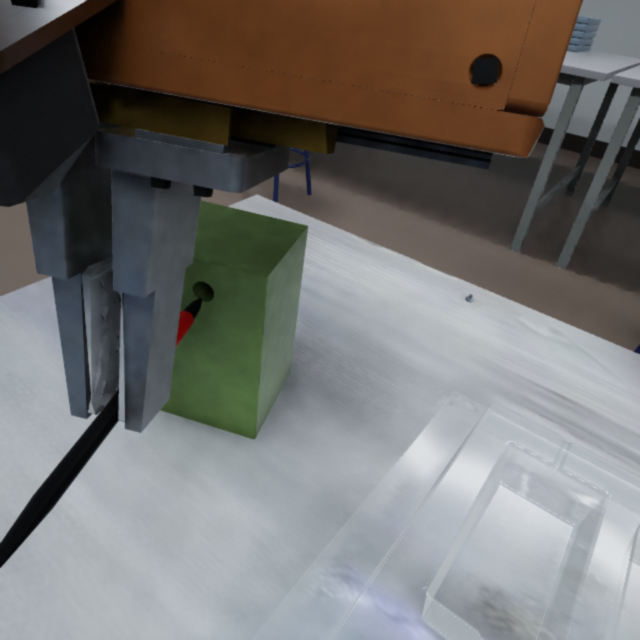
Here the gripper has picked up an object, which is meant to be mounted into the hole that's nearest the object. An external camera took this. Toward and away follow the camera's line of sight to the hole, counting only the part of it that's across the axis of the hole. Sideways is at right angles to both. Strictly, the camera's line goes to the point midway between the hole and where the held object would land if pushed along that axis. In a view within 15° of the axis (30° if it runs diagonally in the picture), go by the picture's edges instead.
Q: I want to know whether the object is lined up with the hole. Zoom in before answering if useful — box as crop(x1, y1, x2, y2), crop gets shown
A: crop(180, 250, 280, 350)
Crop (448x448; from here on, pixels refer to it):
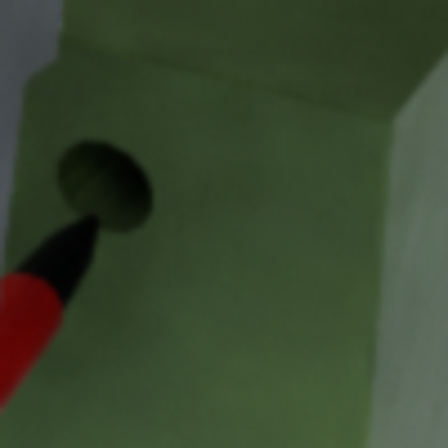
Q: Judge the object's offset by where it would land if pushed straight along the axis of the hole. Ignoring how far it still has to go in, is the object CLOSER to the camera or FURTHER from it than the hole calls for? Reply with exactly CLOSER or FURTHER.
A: FURTHER
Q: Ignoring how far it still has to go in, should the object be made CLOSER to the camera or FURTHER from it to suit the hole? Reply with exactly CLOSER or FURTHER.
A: CLOSER
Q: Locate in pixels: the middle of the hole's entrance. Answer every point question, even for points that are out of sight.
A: (104, 187)
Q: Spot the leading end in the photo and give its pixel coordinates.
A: (93, 220)
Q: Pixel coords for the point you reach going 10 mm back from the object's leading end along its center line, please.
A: (41, 287)
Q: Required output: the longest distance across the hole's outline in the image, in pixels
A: 106
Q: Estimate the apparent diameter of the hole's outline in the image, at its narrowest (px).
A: 79
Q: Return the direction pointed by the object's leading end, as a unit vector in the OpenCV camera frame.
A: [0.20, -0.54, 0.82]
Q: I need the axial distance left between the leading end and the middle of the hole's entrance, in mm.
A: 2
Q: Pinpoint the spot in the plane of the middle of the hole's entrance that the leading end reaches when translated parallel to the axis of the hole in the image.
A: (102, 210)
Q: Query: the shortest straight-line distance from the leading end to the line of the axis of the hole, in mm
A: 2
